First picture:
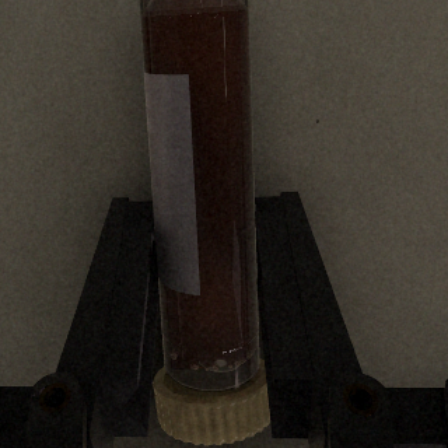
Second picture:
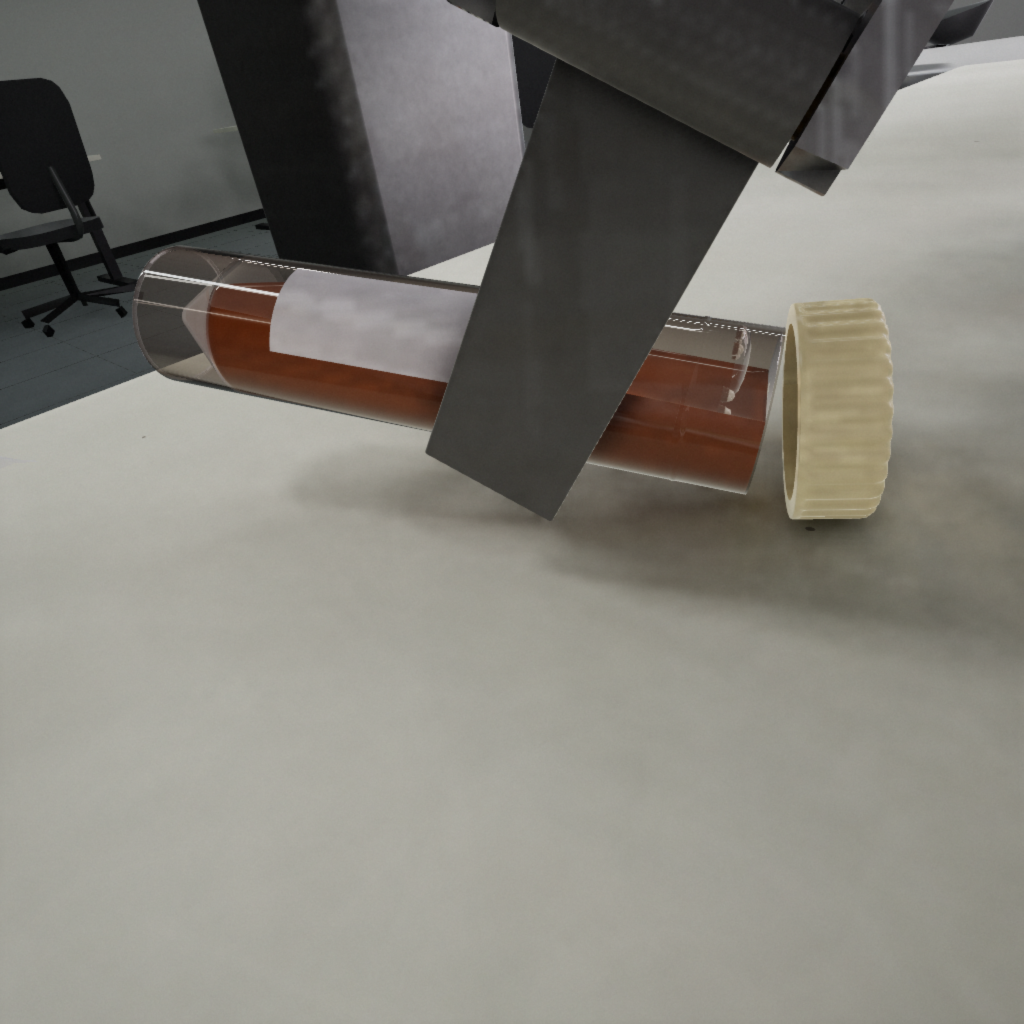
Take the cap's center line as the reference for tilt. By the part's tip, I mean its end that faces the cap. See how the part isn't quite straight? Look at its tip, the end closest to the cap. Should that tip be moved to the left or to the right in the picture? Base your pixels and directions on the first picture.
Right
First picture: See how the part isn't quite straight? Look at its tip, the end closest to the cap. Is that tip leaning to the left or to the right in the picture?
Left
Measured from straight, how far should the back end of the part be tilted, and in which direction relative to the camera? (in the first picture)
12°, away from the camera
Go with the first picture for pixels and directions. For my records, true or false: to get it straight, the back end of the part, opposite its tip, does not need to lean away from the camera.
False
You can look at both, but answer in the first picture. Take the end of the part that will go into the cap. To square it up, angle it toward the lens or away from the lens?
Toward the lens
